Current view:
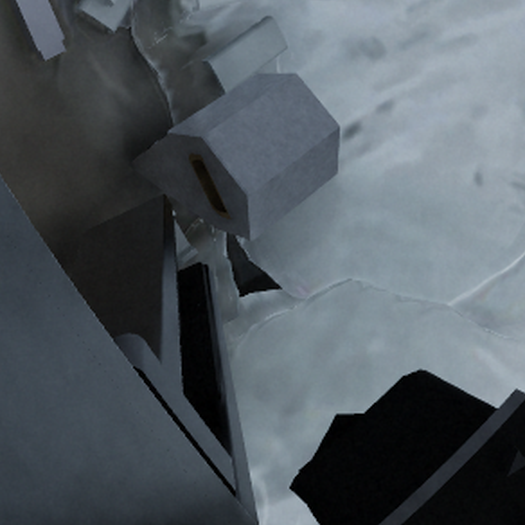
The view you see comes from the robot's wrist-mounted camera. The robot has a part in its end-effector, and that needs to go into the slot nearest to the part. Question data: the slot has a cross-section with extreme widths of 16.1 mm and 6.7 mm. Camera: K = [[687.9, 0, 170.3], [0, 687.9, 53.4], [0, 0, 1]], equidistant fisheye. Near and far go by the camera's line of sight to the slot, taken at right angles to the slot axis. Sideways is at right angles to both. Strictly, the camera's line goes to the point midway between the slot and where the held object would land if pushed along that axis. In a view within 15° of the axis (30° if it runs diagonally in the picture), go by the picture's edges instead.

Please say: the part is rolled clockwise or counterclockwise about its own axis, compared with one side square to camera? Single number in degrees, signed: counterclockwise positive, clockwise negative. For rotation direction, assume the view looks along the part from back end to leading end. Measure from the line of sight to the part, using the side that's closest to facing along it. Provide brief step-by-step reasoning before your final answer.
Across its leading end, its midline runs from x=168, y=208 to x=194, y=250
Square to the camera, that would run from x=165, y=207 to x=198, y=251
So it's rolled about 26° clockwise
So: -26

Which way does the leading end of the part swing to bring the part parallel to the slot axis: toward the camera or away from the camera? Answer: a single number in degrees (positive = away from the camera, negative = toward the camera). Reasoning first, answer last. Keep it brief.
If it were straight, the part would be seen about 72° from end-on
It's seen about 76° from end-on
Its back end leans 76 - 72 = 4° away from the camera, so its leading end points toward the camera
So: 4

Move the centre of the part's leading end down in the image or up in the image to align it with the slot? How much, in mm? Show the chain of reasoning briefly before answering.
Leading end at x=181, y=229, slot at x=208, y=186
Gap along the axis ≈ 11.3 mm
Pushed straight in, it lands at x=214, y=206
Its miss has a component of 20.1 px down in the image
Scale that way ≈ 3.79 px/mm
Offset = 20.1 / 3.79 = 5.3 mm
So: Up, 5.3 mm

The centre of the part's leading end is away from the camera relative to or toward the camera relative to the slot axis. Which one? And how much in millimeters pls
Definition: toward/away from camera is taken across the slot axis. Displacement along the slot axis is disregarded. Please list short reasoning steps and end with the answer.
Leading end at x=181, y=229, slot at x=208, y=186
Gap along the axis ≈ 11.3 mm
Pushed straight in, it lands at x=214, y=206
Its miss has a component of 6.7 px away from the camera
Scale that way ≈ 1.42 px/mm
Offset = 6.7 / 1.42 = 4.7 mm
So: Away, 4.7 mm
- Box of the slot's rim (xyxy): [192, 159, 227, 213]
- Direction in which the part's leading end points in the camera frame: [0.78, -0.51, 0.37]
